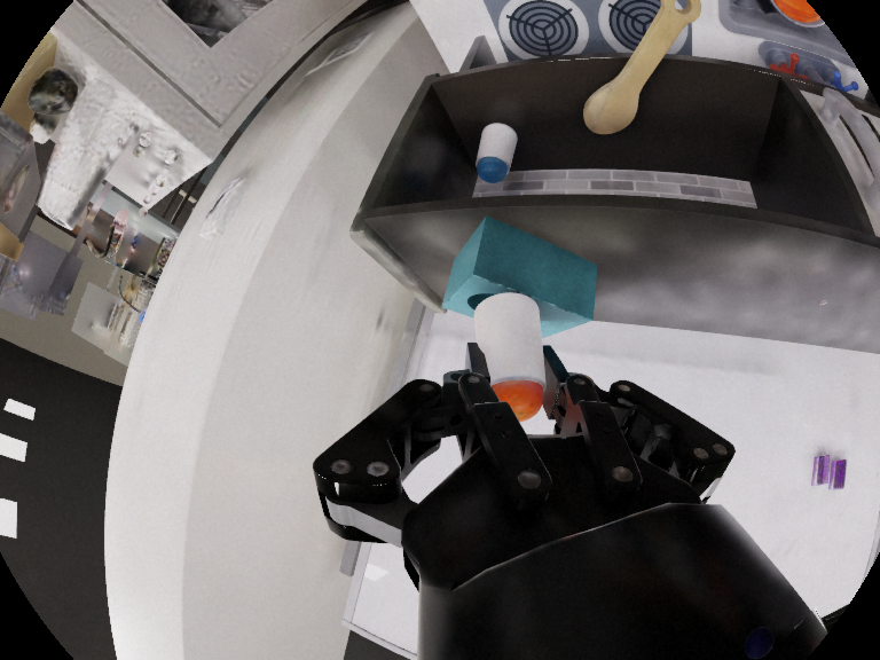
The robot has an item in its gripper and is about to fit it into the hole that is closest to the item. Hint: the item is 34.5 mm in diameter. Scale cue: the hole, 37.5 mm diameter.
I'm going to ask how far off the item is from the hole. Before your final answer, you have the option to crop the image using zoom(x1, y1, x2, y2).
zoom(400, 220, 630, 450)
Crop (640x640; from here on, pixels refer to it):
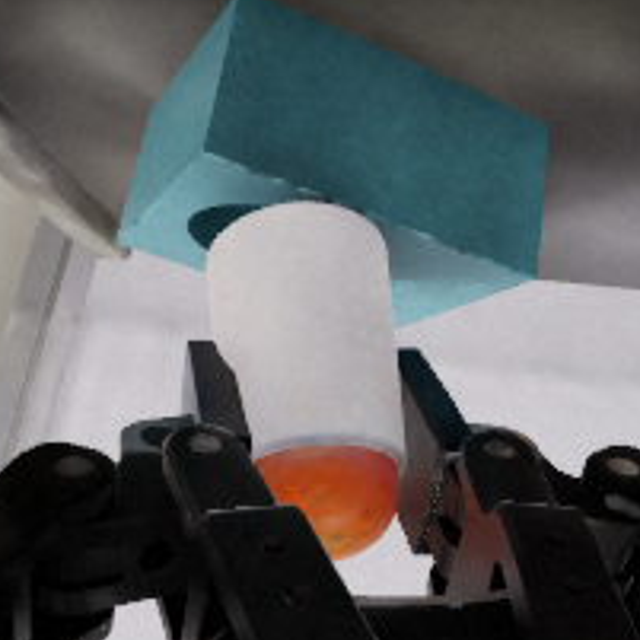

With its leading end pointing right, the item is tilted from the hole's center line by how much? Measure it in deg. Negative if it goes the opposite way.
-14

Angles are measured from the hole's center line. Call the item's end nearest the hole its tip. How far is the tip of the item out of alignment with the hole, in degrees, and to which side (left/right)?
14 degrees, left

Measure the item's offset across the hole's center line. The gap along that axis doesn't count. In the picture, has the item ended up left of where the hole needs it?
No

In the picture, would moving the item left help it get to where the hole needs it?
Yes

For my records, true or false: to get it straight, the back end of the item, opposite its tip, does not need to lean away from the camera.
False

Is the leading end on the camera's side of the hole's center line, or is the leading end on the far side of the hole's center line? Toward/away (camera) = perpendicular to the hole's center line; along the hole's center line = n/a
camera's side
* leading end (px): (296, 255)
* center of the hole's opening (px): (276, 244)
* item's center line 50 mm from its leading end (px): (317, 503)
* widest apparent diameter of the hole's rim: 182 px
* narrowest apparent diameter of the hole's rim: 66 px
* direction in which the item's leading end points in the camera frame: [0.03, -0.84, 0.55]
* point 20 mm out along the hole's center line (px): (257, 337)
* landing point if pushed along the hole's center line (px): (301, 227)
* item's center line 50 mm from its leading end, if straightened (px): (241, 515)
